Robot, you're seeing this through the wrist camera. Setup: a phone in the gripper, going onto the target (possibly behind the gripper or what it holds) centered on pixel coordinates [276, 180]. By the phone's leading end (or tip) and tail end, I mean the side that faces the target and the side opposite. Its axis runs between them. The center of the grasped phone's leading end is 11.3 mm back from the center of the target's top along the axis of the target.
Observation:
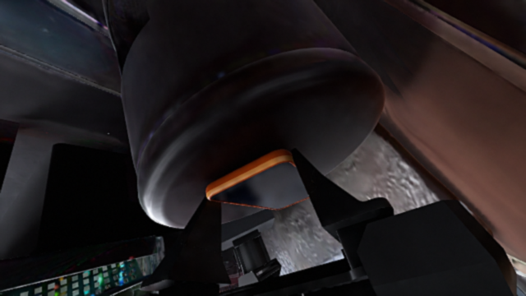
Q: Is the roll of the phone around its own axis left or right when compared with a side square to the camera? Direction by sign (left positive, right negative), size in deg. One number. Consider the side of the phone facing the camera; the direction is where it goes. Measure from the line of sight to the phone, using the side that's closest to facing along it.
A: +17.3

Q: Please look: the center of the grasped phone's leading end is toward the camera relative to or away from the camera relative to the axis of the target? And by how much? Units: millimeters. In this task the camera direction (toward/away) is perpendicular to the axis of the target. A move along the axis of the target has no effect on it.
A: Hard to tell from this view: somewhere between 27.0 mm toward and 10.0 mm toward. I'd look again from closer, or from another side.

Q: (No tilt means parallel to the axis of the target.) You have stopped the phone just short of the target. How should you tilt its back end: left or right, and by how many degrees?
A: Right, 7.6°

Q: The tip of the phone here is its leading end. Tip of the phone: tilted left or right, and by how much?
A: Right by 7.6°
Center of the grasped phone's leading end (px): (278, 184)
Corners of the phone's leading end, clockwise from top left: (201, 186), (282, 144), (322, 183), (276, 202)
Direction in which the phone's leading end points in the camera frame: [-0.28, -0.83, 0.48]
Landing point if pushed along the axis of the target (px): (273, 175)
